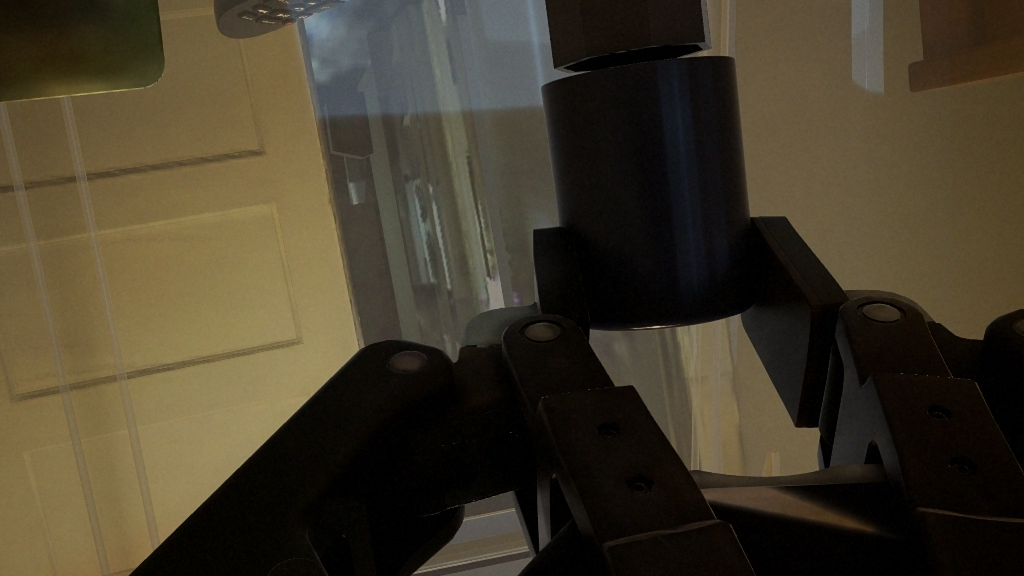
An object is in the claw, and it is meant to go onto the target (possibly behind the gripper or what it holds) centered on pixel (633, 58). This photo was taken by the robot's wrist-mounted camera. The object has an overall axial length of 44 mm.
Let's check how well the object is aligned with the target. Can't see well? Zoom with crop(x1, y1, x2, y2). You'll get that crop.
crop(330, 0, 810, 480)
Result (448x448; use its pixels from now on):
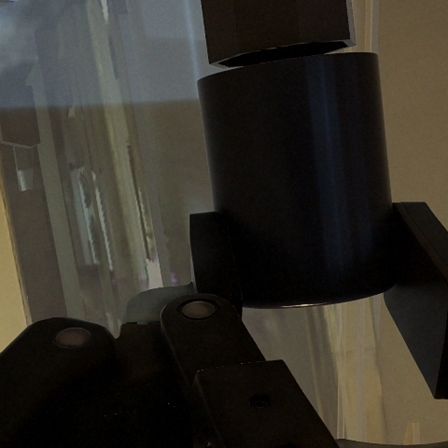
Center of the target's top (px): (283, 55)
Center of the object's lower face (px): (285, 68)
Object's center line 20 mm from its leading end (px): (297, 173)
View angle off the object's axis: 84°
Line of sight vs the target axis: 84°
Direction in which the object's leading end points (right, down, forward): [-0.13, -0.99, -0.11]
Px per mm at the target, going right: 5.2

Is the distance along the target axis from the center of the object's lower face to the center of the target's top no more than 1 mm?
No
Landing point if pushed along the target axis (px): (283, 53)

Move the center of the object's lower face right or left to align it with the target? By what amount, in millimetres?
0.2 mm left
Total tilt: 0°
